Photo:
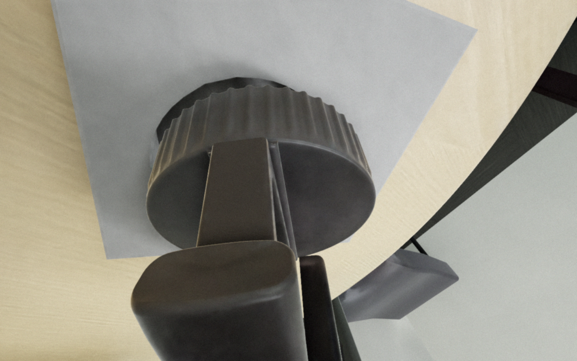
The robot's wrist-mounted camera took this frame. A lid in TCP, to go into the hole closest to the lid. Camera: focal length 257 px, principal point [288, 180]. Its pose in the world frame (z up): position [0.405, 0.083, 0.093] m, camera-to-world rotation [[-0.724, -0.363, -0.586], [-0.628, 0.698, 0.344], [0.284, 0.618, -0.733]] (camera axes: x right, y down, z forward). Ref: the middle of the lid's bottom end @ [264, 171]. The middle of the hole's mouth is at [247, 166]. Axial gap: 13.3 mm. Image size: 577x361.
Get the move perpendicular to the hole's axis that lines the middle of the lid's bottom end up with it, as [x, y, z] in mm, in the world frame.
[-0.7, 7.7, 0.0]
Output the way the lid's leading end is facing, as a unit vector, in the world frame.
[-0.01, -0.27, -0.96]
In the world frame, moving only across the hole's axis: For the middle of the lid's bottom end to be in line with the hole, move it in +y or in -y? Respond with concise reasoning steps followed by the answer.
Move right ≈ -5.5 mm, along [-0.64, -0.77, 0.00]
Move away from the camera ≈ 5.4 mm, along [-0.77, 0.64, 0.00]
y: -5.5 × -0.77 + 5.4 × 0.64 = 7.7 mm
Answer: +y
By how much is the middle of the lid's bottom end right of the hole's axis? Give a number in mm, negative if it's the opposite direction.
5.5
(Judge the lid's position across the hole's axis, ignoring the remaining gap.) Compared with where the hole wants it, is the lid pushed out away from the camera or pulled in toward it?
Pulled in
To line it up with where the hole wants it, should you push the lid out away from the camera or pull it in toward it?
Push out
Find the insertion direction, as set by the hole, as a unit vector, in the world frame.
[0.00, 0.00, -1.00]
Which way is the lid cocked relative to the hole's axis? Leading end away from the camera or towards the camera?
towards
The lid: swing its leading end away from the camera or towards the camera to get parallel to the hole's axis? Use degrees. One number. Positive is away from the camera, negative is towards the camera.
10
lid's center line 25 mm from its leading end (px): [267, 234]
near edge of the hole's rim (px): [217, 79]
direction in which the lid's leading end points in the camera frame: [-0.10, -0.78, 0.62]
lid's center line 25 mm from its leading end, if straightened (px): [282, 223]
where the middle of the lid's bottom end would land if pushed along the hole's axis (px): [257, 151]
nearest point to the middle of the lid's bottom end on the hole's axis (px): [253, 187]
